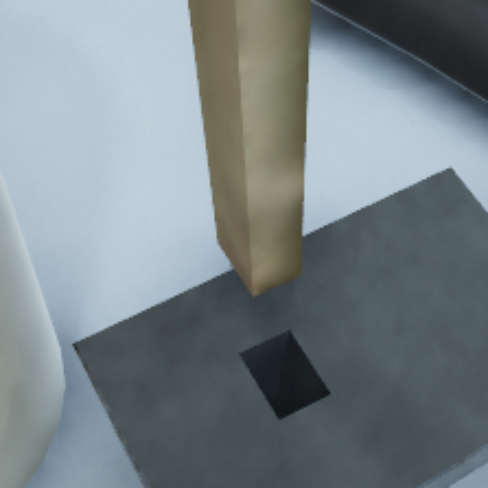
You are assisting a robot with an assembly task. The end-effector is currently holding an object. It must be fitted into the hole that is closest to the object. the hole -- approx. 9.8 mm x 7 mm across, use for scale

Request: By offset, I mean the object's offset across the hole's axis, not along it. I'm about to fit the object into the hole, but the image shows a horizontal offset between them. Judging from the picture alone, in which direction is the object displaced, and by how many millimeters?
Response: Left, 4.8 mm.
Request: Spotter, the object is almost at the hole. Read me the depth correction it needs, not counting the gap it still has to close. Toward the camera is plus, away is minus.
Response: +9.8 mm
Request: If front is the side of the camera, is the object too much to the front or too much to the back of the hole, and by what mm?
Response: Too much to the back, 9.8 mm.
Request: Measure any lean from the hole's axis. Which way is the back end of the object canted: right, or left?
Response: It's canted left.
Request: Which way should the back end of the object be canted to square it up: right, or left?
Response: It should be canted right.
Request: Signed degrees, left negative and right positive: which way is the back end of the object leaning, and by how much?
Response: -5°
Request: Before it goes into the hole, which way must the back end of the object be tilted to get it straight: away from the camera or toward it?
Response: The back end must be tilted 7° toward the camera.
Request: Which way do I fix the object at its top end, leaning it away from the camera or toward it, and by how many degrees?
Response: Toward the camera, 7°
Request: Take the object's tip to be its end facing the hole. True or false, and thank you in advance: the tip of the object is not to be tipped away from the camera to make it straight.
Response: False
